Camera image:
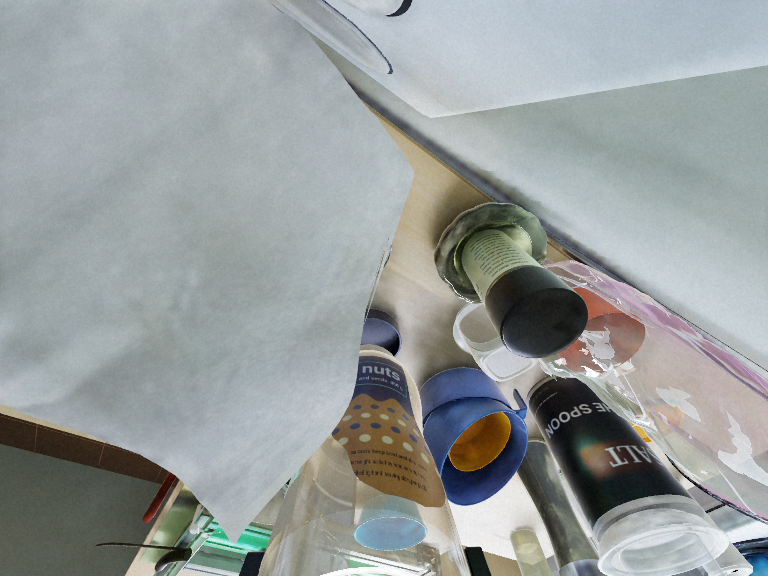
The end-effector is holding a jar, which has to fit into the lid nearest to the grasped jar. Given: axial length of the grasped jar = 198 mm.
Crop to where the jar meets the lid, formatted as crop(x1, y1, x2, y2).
crop(170, 156, 590, 576)
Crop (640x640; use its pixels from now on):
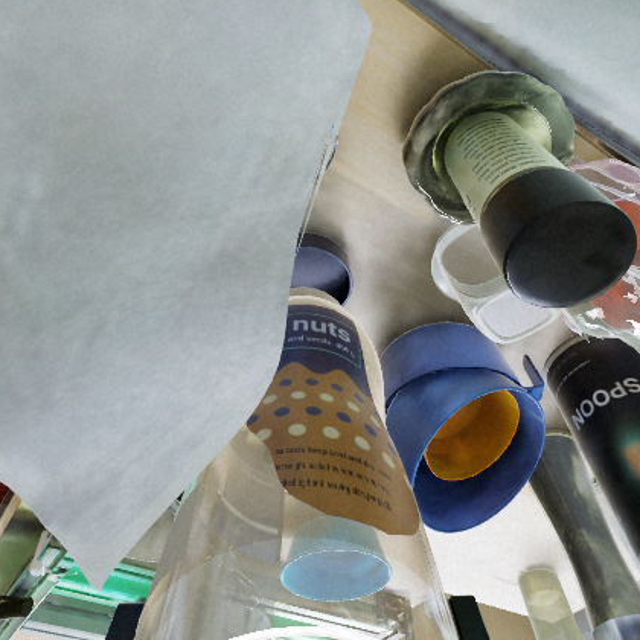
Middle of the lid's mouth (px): (304, 285)
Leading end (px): (302, 332)
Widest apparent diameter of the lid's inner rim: 92 px
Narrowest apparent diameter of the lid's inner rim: 72 px
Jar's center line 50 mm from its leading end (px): (301, 373)
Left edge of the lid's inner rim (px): (257, 284)
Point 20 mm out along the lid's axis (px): (303, 306)
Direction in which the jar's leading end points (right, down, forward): [-0.04, -0.15, 0.99]
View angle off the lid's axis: 40°
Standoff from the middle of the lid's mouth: 27 mm
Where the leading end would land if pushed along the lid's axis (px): (303, 303)
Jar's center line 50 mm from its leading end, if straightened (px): (299, 400)
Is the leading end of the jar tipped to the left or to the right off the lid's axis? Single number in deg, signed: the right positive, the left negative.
0
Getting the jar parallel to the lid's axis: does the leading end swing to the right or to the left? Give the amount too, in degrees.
0°
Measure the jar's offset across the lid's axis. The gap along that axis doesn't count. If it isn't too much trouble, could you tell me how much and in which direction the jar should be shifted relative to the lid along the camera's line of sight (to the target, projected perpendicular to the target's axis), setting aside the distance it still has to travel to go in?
16 mm toward the camera
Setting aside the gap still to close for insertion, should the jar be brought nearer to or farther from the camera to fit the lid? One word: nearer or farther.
nearer
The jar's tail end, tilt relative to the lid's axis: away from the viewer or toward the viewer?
Toward
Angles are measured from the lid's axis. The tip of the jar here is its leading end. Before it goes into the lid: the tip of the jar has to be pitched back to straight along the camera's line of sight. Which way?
Toward the lens
